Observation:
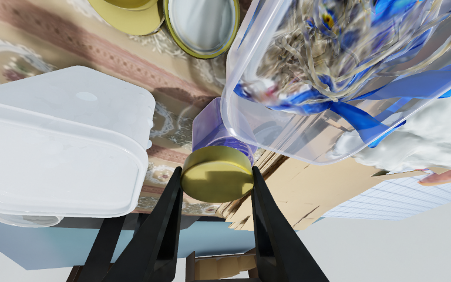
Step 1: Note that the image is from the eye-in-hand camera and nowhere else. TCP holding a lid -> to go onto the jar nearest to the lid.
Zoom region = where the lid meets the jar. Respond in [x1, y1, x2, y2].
[110, 60, 260, 210]
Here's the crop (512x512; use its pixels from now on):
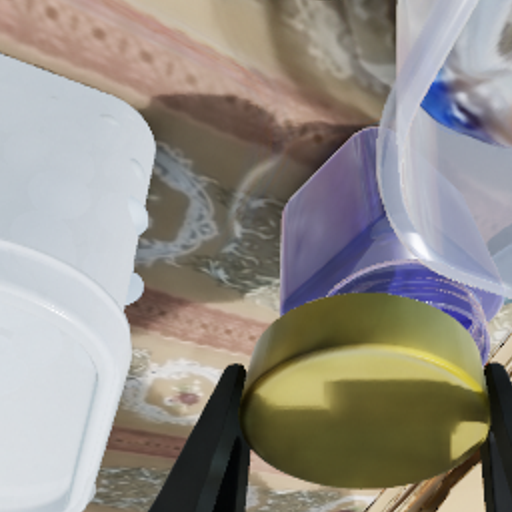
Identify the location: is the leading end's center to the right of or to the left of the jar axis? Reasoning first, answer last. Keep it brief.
Leading end at (367, 376), jar at (407, 363)
Gap along the axis ≈ 16.5 mm
Pushed straight on, it lands at (360, 327)
Its miss has a component of 39.9 px to the left
Scale that way ≈ 3.47 px/mm
Offset = 39.9 / 3.47 = 11.5 mm
Final answer: Left
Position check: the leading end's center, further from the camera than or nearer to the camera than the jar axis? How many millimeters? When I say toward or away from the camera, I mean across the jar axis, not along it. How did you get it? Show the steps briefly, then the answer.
Leading end at (367, 376), jar at (407, 363)
Gap along the axis ≈ 16.5 mm
Pushed straight on, it lands at (360, 327)
Its miss has a component of 43.9 px nearer to the camera
Scale that way ≈ 2.23 px/mm
Offset = 43.9 / 2.23 = 19.7 mm
Final answer: Nearer, 19.7 mm
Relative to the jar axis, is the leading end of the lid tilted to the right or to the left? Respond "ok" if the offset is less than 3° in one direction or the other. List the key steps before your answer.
Leading end at (367, 376)
10 mm back along its center line: (366, 410)
If it were straight, that would be at (371, 410)
The difference has a component of 5.0 px to the left
At about 4.27 px/mm, that's 5.0 / 4.27 = 1.2 mm
Its tail end leans asin(1.2 / 10) = 7° that way, so its leading end points to the right
Final answer: Right
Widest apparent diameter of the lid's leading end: 230 px
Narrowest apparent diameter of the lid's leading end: 146 px
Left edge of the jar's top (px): (322, 379)
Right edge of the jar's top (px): (491, 347)
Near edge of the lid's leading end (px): (348, 292)
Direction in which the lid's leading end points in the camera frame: [-0.03, -0.65, 0.76]
